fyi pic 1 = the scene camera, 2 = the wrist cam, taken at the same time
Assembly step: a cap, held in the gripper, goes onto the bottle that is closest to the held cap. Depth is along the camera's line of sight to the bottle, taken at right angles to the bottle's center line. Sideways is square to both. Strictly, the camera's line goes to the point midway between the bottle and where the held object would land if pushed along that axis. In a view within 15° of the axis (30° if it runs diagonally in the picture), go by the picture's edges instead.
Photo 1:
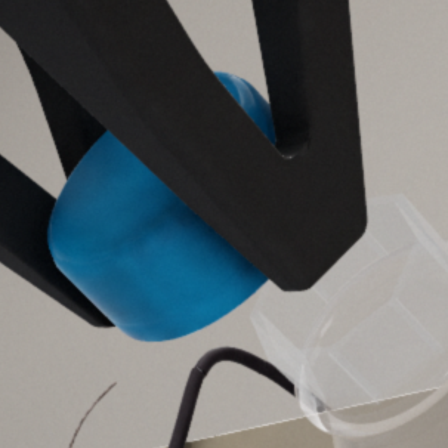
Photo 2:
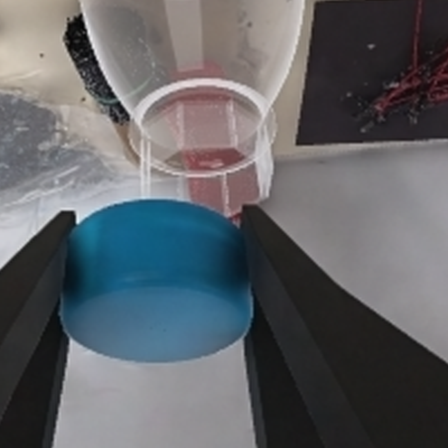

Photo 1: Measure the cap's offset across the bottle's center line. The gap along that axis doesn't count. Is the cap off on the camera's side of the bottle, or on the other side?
the other side
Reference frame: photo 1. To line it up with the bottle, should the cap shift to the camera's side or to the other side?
the camera's side
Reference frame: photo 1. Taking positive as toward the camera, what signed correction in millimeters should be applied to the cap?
+6.7 mm
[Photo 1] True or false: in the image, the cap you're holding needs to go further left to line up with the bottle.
False
